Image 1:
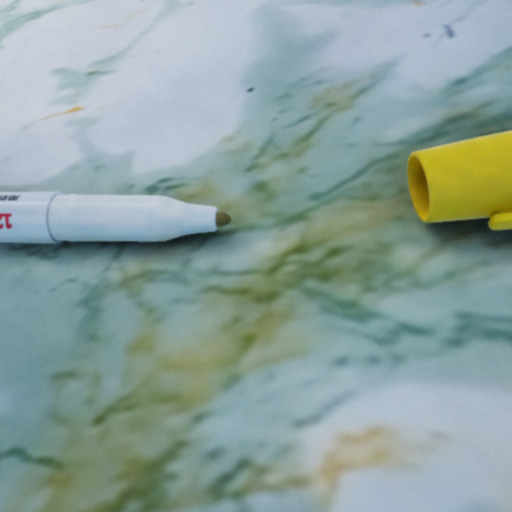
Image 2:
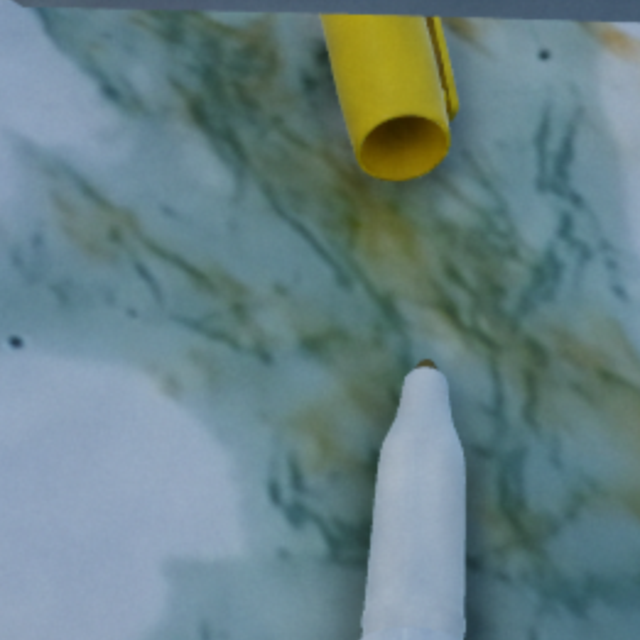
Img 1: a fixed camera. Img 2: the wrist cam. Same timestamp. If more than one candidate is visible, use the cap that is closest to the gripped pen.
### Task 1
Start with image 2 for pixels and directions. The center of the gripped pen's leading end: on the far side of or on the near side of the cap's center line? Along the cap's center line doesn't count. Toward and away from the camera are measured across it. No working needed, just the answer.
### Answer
Far side
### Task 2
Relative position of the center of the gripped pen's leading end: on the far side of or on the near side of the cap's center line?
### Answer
Far side
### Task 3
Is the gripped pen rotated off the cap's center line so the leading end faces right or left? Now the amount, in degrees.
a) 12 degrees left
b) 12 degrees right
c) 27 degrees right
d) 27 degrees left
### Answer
b
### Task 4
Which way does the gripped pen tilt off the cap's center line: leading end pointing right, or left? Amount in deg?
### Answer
12 degrees right
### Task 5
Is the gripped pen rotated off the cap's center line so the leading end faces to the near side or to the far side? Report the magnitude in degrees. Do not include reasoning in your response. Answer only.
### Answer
4 degrees to the far side
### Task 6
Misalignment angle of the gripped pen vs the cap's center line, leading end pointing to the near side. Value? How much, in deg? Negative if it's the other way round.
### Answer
-4
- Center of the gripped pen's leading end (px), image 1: (231, 219)
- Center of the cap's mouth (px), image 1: (418, 187)
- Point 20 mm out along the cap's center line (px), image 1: (277, 209)
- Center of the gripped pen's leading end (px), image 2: (426, 360)
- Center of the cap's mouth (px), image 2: (403, 148)
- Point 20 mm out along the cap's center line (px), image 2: (436, 286)
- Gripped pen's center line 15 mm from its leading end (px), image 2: (420, 484)
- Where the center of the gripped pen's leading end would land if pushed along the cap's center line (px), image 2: (383, 165)
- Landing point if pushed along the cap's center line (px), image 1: (412, 190)
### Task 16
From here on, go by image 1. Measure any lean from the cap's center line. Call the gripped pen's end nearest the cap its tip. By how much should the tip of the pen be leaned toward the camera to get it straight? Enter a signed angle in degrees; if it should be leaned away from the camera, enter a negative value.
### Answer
-8°
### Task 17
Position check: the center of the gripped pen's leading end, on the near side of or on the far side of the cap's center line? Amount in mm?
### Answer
3.1 mm to the far side
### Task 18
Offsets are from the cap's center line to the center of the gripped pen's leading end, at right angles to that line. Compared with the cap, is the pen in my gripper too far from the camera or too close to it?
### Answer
It's too far from the camera.
